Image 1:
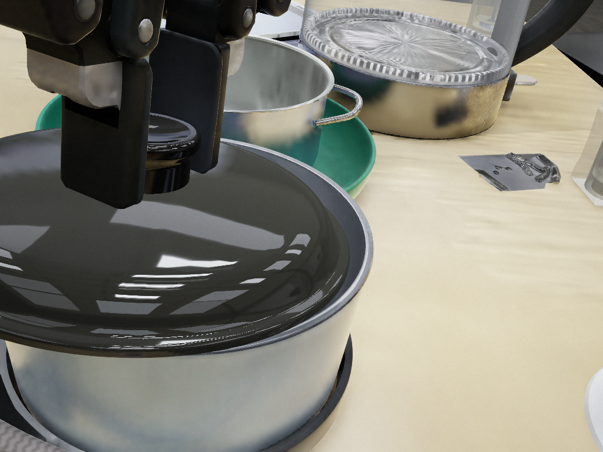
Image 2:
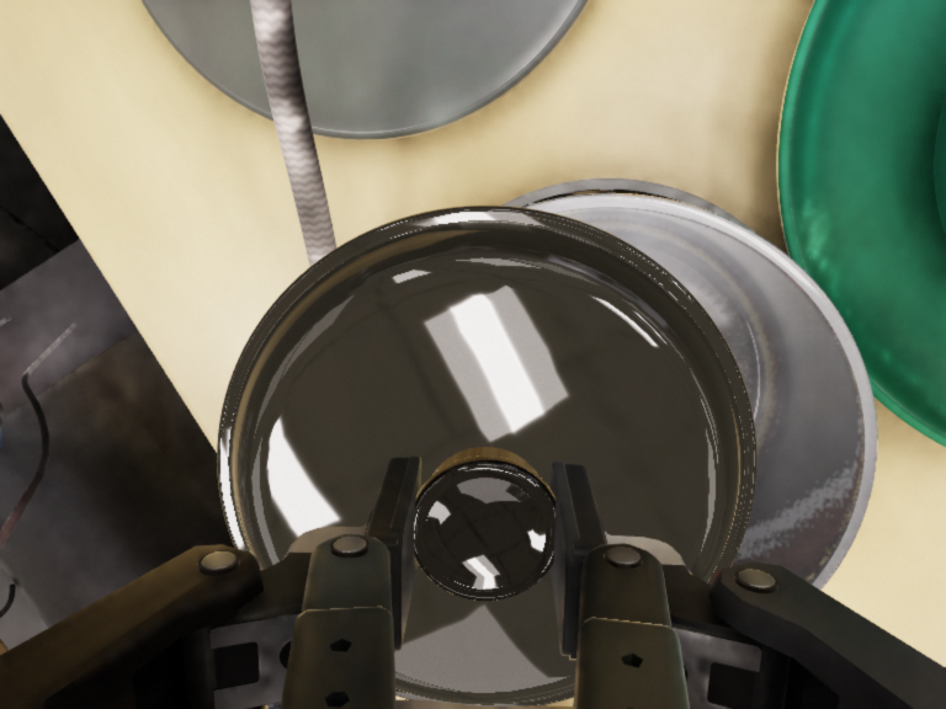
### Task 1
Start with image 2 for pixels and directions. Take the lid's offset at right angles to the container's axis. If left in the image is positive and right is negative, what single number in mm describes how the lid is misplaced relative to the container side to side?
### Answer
+25.7 mm

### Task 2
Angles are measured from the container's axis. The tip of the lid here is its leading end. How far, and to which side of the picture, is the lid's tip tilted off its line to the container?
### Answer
8° to the left

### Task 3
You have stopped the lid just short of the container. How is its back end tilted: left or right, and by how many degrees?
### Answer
Right, 8°

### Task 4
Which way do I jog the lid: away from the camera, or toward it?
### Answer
toward

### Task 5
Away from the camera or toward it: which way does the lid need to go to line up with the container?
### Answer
toward

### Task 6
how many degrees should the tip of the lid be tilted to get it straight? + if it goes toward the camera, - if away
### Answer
+2°
